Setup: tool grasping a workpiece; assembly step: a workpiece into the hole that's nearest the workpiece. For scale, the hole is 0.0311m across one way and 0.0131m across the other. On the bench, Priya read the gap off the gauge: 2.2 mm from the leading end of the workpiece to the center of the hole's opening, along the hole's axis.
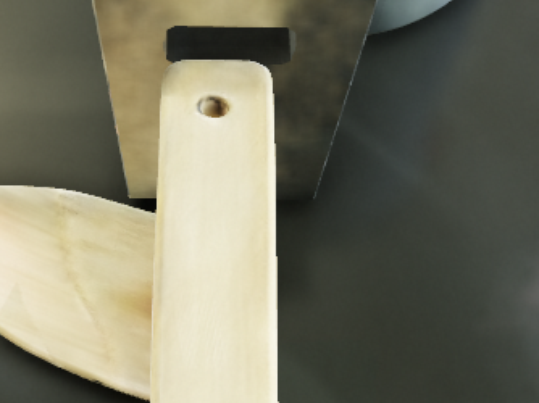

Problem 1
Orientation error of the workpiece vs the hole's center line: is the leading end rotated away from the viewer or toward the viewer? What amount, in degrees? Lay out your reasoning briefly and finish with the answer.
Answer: Leading end at (217, 68)
50 mm back along its center line: (216, 238)
If it were straight, that would be at (219, 261)
The difference has a component of 18.6 px toward the viewer
At about 1.92 px/mm, that's 18.6 / 1.92 = 9.7 mm
Its rear end leans asin(9.7 / 50) = 11° that way, so its leading end points away from the viewer
Final answer: away, 11 deg
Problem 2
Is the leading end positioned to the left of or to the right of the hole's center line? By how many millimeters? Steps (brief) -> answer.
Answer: Leading end at (217, 68), hole at (229, 46)
Gap along the axis ≈ 2.2 mm
Pushed straight in, it lands at (217, 60)
Its miss has a component of 12.6 px to the left
Scale that way ≈ 4.22 px/mm
Offset = 12.6 / 4.22 = 3.0 mm
Final answer: left, 3.0 mm
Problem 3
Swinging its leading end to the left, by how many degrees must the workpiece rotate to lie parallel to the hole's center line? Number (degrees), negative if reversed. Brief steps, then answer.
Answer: Leading end at (217, 68)
50 mm back along its center line: (216, 238)
If it were straight, that would be at (219, 261)
The difference has a component of 2.0 px to the left
At about 4.65 px/mm, that's 2.0 / 4.65 = 0.4 mm
Its rear end leans asin(0.4 / 50) = 0° that way
Final answer: 0
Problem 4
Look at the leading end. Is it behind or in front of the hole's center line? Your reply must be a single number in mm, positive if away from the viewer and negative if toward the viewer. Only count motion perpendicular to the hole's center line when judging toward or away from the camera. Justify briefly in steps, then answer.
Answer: Leading end at (217, 68), hole at (229, 46)
Gap along the axis ≈ 2.2 mm
Pushed straight in, it lands at (217, 60)
Its miss has a component of 14.2 px away from the viewer
Scale that way ≈ 2.83 px/mm
Offset = 14.2 / 2.83 = 5.0 mm
Final answer: 5.0
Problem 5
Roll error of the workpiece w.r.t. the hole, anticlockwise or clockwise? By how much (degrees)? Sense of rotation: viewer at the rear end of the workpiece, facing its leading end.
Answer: anticlockwise, 1 deg
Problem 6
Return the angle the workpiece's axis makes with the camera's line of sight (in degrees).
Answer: 41 deg
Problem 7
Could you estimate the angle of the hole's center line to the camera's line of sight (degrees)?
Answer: 51 deg
